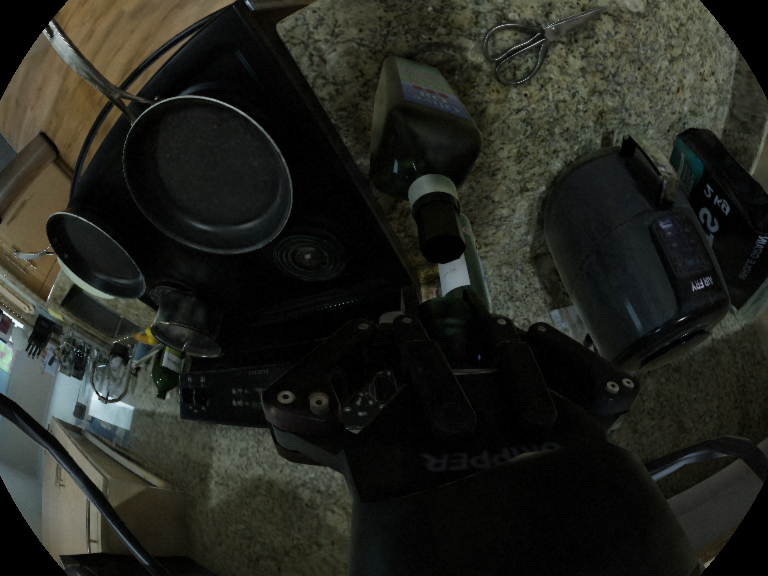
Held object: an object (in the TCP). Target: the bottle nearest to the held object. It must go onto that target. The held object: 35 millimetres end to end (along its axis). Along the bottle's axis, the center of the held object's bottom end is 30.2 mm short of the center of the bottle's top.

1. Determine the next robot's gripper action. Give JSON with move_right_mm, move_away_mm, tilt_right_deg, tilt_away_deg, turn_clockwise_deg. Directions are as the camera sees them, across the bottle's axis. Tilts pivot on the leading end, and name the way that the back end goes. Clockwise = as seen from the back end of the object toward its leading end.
{"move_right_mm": 6.0, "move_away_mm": -16.6, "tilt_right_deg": 0, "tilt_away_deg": 7, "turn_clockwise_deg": 0}
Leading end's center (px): (442, 314)
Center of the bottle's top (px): (443, 249)
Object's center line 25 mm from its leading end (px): (446, 356)
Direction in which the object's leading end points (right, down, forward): [0.02, -0.76, 0.65]
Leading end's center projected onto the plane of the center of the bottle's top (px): (436, 269)
